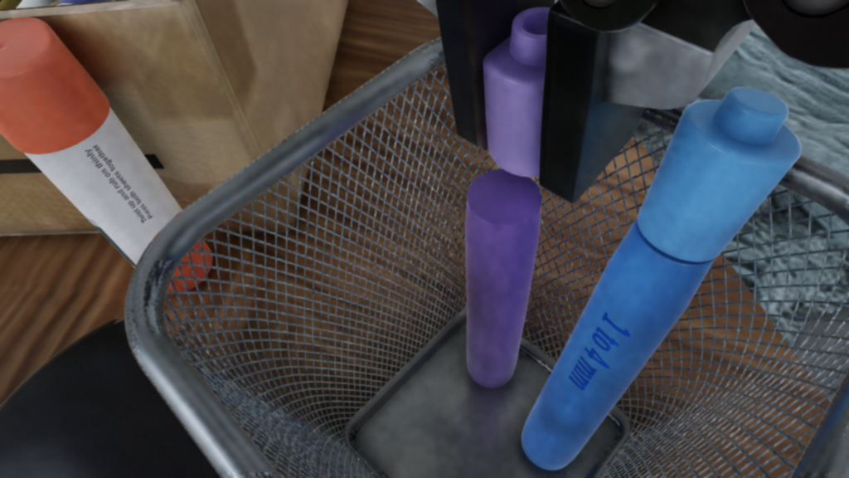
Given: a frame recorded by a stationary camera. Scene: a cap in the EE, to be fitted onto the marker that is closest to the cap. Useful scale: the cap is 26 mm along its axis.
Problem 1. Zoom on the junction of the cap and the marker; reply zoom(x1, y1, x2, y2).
zoom(360, 0, 700, 340)
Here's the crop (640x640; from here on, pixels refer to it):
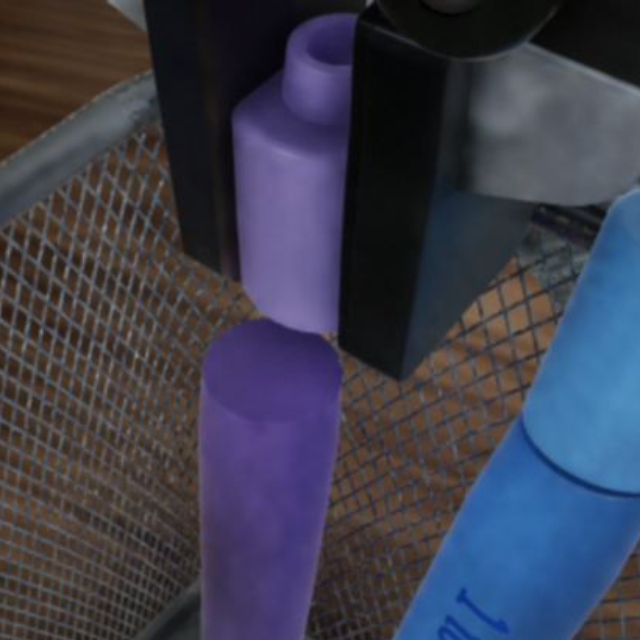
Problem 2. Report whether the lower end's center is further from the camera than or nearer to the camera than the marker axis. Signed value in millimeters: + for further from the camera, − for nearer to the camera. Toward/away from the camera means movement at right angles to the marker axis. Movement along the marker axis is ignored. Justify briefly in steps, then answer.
Lower end at (319,278), marker at (271,368)
Gap along the axis ≈ 12.7 mm
Pushed straight on, it lands at (307,360)
Its miss has a component of 11.4 px further from the camera
Scale that way ≈ 6.84 px/mm
Offset = 11.4 / 6.84 = 1.7 mm
Final answer: 1.7
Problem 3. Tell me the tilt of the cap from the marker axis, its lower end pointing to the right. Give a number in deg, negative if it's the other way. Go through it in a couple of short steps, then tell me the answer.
Lower end at (319,278)
20 mm back along its center line: (338,107)
If it were straight, that would be at (344,108)
The difference has a component of 6.1 px to the left
At about 12.04 px/mm, that's 6.1 / 12.04 = 0.5 mm
Its back end leans asin(0.5 / 20) = 1° that way, so its lower end points to the right
Final answer: 1
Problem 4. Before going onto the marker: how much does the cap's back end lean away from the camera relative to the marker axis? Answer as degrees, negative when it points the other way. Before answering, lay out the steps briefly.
If it were straight, the cap would be seen about 46° from end-on
It's seen about 46° from end-on
Its back end leans 46 - 46 = 0°
Final answer: 0
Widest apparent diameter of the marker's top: 141 px
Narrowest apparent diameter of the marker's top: 107 px
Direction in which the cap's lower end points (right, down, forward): [0.08, 0.58, 0.81]
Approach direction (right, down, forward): [0.06, 0.58, 0.81]
